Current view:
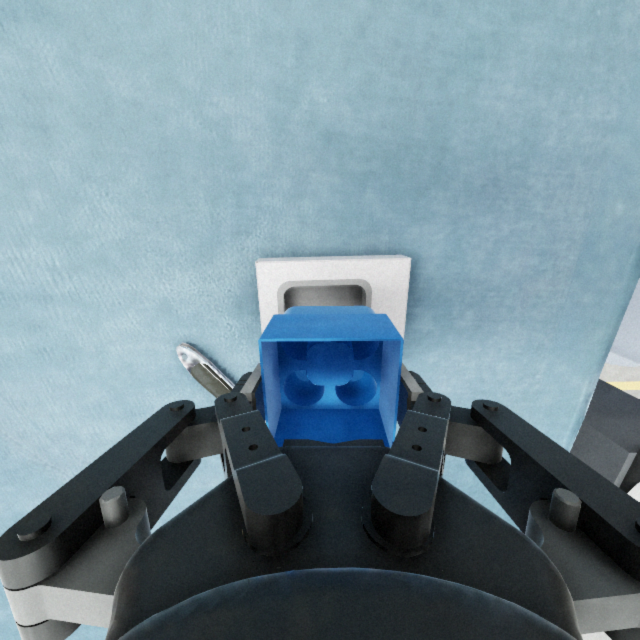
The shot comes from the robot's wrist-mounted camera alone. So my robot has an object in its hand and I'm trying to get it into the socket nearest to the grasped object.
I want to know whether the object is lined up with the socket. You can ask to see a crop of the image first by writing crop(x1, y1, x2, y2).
crop(240, 270, 420, 450)
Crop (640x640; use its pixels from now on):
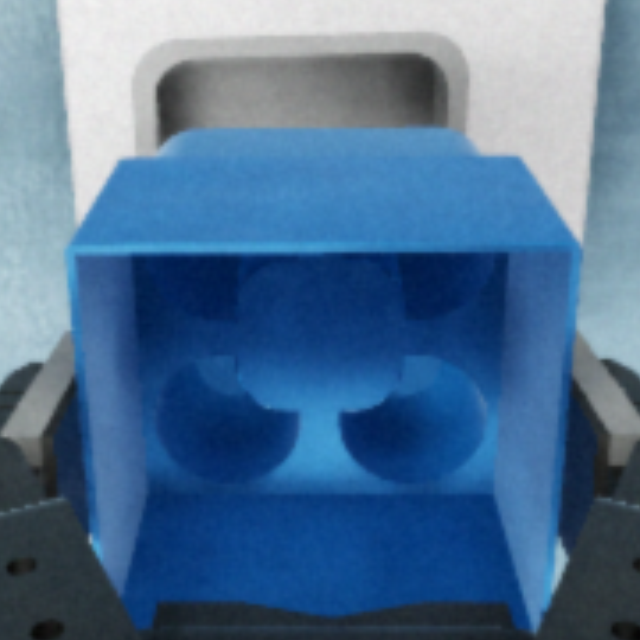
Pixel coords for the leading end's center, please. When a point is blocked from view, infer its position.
[318, 281]
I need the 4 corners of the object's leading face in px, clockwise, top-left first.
[149, 128], [486, 126], [471, 420], [167, 420]
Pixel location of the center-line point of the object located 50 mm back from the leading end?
[321, 434]
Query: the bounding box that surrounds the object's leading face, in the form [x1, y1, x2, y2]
[149, 126, 486, 420]
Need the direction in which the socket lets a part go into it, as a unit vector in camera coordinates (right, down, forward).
[-0.08, -0.33, 0.94]
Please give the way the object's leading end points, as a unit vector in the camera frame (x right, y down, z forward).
[0.02, -0.32, 0.95]
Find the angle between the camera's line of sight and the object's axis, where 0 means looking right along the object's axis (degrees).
25 deg
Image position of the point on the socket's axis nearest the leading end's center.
[319, 255]
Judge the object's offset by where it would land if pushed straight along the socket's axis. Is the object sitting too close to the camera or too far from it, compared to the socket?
Too far
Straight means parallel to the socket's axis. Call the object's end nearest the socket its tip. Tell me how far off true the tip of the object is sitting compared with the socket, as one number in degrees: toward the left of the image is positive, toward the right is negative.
-5°
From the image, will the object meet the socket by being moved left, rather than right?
No
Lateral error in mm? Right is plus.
-1.5 mm
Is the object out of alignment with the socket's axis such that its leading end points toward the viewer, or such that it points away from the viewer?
away
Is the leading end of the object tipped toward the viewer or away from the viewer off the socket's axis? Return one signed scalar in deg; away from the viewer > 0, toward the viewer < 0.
2
